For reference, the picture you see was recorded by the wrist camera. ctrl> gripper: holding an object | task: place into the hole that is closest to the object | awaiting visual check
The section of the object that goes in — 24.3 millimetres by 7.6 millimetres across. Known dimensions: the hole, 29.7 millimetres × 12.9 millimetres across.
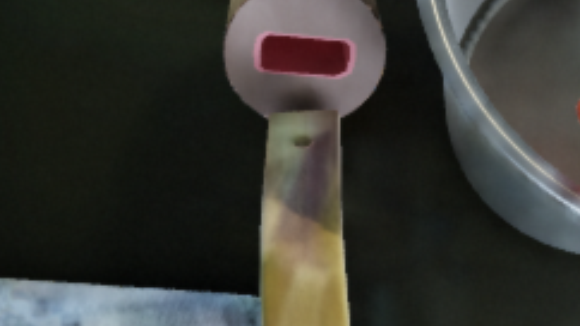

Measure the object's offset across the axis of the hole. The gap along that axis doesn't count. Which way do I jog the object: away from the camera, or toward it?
toward
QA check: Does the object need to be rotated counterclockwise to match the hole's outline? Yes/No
No
